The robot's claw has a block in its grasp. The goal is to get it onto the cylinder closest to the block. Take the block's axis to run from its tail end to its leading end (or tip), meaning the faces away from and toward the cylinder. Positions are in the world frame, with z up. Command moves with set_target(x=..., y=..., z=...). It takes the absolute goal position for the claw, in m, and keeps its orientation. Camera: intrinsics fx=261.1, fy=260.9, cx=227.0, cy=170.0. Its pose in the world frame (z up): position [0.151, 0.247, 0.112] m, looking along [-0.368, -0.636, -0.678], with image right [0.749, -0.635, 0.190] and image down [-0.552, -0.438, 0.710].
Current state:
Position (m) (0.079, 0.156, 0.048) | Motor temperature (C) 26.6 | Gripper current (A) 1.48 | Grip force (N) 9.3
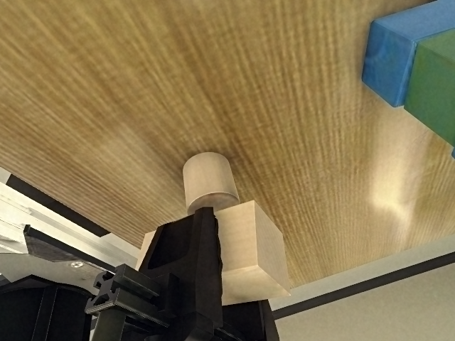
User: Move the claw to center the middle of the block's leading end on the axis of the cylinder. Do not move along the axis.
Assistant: set_target(x=0.081, y=0.153, z=0.048)
